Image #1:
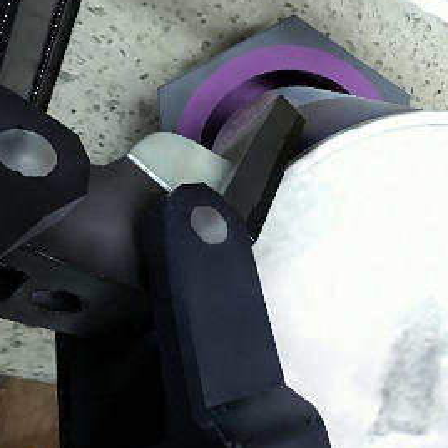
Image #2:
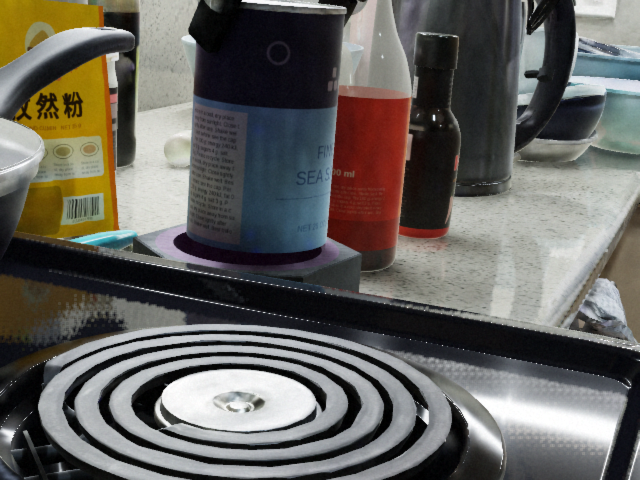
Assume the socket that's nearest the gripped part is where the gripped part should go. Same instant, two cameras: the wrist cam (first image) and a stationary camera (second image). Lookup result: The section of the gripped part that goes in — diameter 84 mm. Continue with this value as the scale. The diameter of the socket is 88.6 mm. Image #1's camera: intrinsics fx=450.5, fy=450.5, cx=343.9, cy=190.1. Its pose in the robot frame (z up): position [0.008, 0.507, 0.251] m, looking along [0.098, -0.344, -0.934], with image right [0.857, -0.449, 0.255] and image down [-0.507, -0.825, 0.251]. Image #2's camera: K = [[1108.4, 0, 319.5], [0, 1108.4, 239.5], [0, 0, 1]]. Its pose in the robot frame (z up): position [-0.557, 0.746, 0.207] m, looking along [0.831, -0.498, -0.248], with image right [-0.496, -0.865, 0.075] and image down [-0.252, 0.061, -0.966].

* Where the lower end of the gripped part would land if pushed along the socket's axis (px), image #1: [297, 173]
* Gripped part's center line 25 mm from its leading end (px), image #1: [309, 188]
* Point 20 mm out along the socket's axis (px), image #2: [249, 212]
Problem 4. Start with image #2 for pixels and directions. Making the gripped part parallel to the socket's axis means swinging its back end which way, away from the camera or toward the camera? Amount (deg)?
Toward, 1°
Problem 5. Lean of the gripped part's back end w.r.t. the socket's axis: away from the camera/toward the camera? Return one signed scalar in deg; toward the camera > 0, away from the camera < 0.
-1
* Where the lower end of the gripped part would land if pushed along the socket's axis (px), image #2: [256, 244]
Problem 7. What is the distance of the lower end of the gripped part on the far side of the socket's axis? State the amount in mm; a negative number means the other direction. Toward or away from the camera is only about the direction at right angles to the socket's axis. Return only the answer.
2.2
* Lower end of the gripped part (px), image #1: [299, 176]
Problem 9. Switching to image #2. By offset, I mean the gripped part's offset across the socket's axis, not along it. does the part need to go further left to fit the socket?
yes
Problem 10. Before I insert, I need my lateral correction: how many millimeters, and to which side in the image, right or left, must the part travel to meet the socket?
4.9 mm, left
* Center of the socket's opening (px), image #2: [247, 244]
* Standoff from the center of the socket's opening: 5.8 mm
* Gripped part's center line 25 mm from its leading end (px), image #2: [259, 194]
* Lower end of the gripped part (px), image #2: [256, 235]
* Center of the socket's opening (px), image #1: [292, 163]
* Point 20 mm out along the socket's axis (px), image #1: [298, 172]
